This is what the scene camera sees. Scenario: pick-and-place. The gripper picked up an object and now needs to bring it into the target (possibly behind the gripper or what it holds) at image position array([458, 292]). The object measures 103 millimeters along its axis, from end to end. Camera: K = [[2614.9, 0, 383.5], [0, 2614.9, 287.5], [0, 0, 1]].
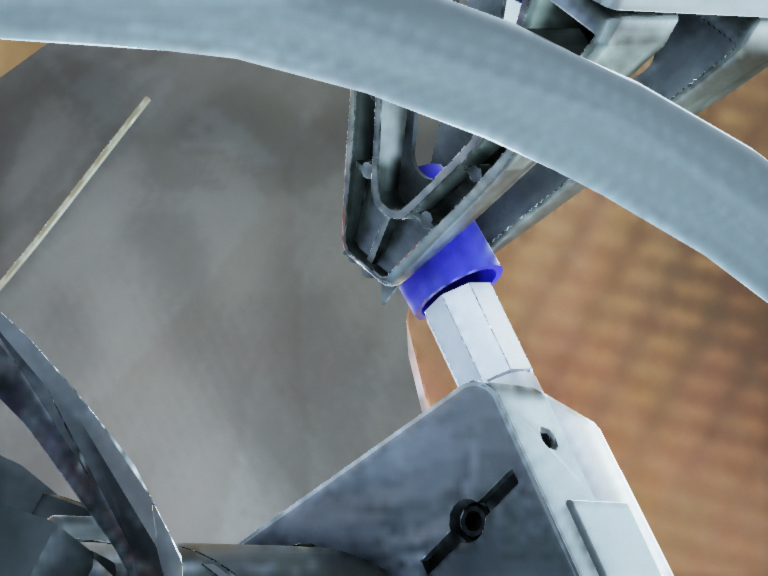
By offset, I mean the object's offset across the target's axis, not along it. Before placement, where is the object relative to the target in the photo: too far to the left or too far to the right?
It's too far to the left.
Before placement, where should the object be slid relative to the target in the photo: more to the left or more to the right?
It should be slid more to the right.
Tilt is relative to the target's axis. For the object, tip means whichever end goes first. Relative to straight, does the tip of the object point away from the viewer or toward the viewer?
away
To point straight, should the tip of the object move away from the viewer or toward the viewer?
toward
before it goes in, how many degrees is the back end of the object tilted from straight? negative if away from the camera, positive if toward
+8°
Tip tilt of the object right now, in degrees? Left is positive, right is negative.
-3°
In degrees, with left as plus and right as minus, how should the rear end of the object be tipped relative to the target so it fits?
-3°
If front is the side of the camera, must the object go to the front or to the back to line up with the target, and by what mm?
To the back, 1.3 mm.
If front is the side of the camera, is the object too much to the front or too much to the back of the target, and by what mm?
Too much to the front, 1.3 mm.
